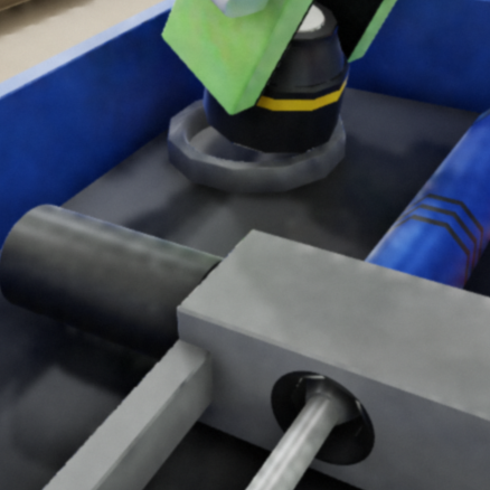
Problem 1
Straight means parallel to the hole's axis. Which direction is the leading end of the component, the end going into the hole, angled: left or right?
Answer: left
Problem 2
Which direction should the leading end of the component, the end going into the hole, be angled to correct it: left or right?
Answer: right
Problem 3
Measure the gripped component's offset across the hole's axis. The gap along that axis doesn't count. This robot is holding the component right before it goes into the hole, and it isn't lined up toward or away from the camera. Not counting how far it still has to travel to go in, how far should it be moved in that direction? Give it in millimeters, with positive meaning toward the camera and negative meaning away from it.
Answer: -3 mm
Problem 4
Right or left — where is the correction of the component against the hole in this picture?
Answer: Left
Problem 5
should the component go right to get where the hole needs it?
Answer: no
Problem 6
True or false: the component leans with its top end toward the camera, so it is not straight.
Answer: True
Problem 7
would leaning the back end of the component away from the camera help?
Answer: yes
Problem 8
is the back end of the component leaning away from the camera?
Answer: no
